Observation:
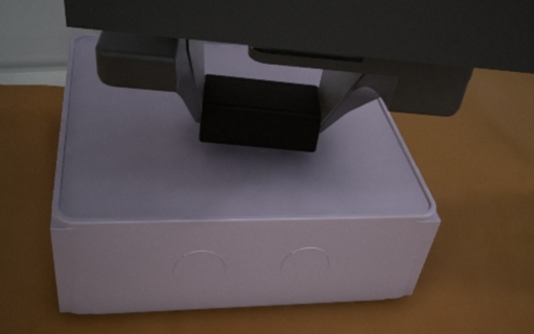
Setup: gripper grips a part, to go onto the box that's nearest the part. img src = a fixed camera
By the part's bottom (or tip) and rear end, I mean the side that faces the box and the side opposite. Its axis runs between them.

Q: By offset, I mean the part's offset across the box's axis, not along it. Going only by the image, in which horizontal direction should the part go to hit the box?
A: Leftward
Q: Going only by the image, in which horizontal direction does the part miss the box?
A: Rightward
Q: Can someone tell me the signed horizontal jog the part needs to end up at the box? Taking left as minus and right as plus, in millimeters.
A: -9.7 mm
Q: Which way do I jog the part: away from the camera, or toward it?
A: away
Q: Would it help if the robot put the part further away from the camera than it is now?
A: Yes
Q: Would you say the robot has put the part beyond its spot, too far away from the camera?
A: No
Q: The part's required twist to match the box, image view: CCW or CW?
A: CCW
